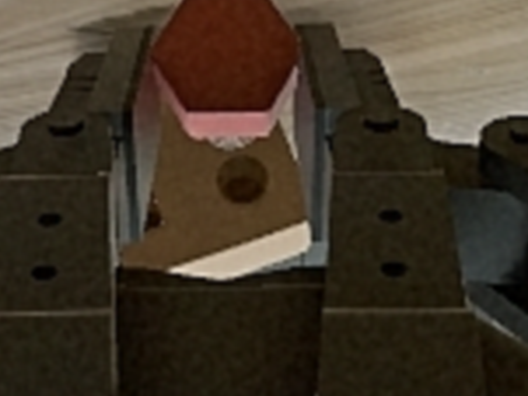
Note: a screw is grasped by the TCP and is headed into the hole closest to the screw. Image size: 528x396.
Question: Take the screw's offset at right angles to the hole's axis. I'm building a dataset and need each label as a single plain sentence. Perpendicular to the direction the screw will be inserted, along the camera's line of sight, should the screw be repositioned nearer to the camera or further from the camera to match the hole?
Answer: It should be repositioned further from the camera.
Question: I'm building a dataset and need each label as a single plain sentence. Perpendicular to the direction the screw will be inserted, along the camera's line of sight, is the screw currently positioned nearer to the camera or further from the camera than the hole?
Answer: It is positioned nearer to the camera.
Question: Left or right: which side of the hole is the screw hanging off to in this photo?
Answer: left
